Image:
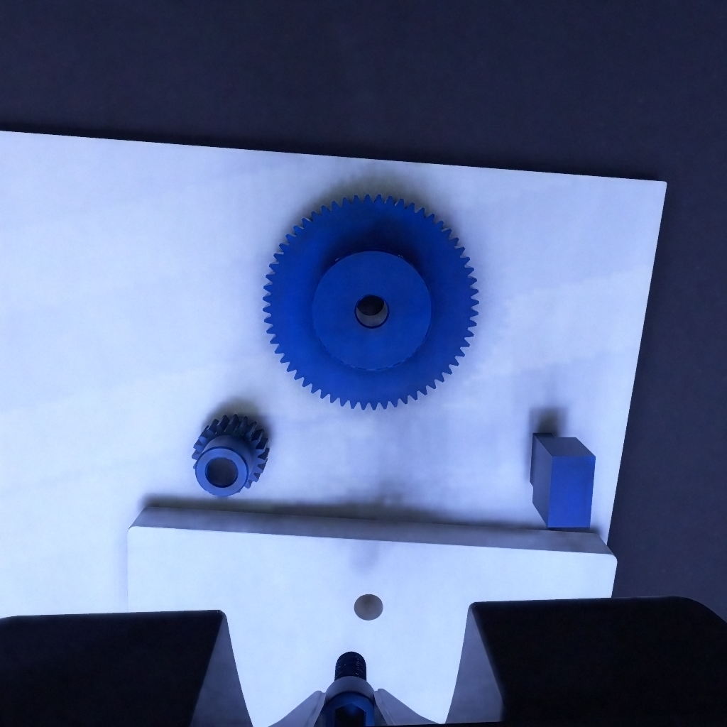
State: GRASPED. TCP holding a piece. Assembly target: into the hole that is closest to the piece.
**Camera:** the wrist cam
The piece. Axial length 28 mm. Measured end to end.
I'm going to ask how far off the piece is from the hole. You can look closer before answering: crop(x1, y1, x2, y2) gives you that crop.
crop(250, 457, 520, 727)
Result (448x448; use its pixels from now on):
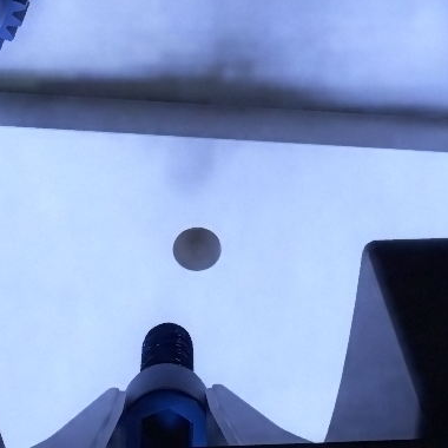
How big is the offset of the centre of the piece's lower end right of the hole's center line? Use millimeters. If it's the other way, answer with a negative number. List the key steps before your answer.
Leading end at (167, 346), hole at (197, 249)
Gap along the axis ≈ 31.2 mm
Pushed straight in, it lands at (168, 234)
Its miss has a component of 28.4 px left
Scale that way ≈ 5.33 px/mm
Offset = 28.4 / 5.33 = 5.3 mm
Answer: -5.3
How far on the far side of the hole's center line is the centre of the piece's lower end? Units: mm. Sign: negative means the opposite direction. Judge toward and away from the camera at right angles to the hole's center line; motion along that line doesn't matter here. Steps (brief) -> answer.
Leading end at (167, 346), hole at (197, 249)
Gap along the axis ≈ 31.2 mm
Pushed straight in, it lands at (168, 234)
Its miss has a component of 15.8 px toward the camera
Scale that way ≈ 4.78 px/mm
Offset = 15.8 / 4.78 = 3.3 mm
Answer: -3.3
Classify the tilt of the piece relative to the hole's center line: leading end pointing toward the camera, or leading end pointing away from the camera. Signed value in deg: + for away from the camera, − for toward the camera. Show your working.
If it were straight, the piece would be seen about 38° from end-on
It's seen about 22° from end-on
Its tail end leans 38 - 22 = 16° toward the camera, so its leading end points away from the camera
Answer: +16
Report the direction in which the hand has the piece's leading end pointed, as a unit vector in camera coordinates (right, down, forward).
[-0.01, 0.05, 1.00]
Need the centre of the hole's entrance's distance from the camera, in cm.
21.4 cm
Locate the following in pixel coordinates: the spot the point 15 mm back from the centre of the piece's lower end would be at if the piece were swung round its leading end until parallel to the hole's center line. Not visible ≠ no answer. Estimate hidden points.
(167, 416)
